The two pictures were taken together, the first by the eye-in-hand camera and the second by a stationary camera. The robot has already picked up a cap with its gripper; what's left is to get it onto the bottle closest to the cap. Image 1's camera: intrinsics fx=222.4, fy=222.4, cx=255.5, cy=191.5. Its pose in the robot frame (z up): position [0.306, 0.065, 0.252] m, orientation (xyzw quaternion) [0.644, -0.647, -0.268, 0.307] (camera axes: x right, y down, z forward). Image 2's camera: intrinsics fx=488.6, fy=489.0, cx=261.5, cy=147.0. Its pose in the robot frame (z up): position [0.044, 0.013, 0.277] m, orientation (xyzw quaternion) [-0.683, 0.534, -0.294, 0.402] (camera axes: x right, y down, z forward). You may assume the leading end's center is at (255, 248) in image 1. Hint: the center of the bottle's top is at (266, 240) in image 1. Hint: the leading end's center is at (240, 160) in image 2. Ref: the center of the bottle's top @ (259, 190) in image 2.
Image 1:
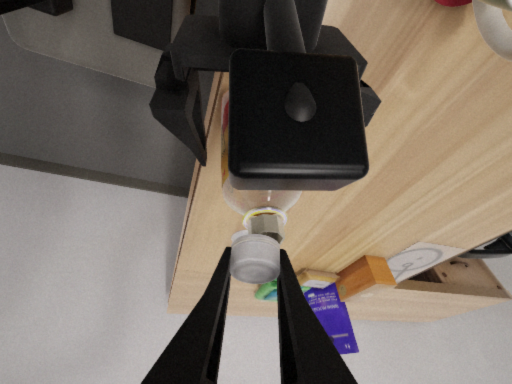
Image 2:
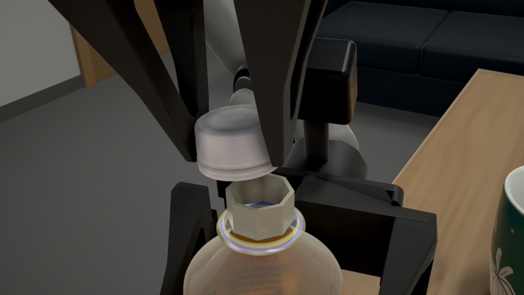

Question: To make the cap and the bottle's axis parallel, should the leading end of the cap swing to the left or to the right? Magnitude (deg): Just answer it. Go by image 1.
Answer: 4 deg left

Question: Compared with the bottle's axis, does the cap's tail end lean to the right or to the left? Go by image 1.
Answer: left

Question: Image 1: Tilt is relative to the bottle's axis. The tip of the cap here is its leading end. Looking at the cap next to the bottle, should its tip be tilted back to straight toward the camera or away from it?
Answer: Its tip should be tilted back toward the camera.

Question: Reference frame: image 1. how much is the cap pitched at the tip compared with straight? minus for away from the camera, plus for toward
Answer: -5°

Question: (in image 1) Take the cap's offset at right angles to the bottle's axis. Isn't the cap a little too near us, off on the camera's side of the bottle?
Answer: Yes

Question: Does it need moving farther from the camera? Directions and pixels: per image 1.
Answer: Yes.

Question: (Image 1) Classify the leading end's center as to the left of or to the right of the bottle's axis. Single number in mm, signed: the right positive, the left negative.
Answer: -7.5
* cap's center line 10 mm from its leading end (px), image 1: (255, 263)
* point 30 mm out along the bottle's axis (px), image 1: (271, 287)
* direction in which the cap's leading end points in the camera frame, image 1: [0.03, -0.69, 0.72]
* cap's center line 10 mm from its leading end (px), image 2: (237, 134)
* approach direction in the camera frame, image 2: [0.03, 0.86, 0.50]
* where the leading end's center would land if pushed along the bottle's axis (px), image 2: (242, 179)
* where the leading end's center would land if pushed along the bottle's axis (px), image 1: (254, 236)

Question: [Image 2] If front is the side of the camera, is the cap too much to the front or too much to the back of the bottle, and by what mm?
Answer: Too much to the back, 6.9 mm.

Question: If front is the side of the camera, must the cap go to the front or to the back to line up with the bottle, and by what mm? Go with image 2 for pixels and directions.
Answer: To the front, 6.9 mm.
